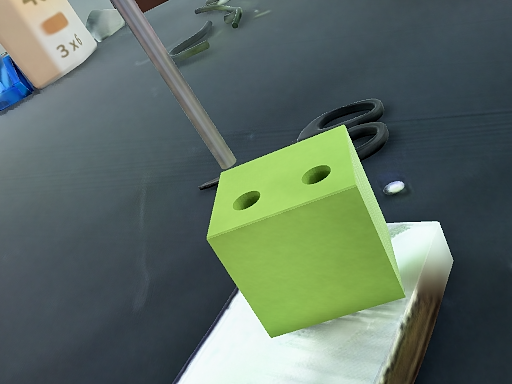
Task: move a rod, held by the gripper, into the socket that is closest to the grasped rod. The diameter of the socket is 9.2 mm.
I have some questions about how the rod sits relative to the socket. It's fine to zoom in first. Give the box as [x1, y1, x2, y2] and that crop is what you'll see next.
[160, 70, 320, 230]
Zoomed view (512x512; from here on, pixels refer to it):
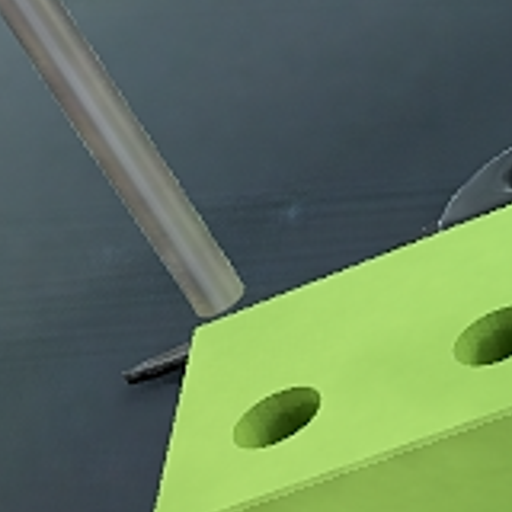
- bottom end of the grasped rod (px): (221, 301)
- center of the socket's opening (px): (276, 417)
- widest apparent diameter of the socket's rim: 99 px
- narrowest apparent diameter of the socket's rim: 46 px
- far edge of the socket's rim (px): (265, 397)
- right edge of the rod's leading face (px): (244, 286)
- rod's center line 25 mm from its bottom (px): (74, 72)
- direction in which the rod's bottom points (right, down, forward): [0.48, 0.76, 0.44]
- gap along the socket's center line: 11.3 mm
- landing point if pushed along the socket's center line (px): (275, 396)
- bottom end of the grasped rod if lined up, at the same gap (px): (221, 321)
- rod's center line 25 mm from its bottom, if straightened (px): (87, 66)

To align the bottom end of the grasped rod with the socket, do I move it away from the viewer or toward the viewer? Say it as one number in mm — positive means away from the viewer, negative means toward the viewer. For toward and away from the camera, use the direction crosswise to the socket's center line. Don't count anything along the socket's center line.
-3.8

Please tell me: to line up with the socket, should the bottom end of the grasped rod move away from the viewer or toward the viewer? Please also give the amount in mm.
toward, 3.8 mm
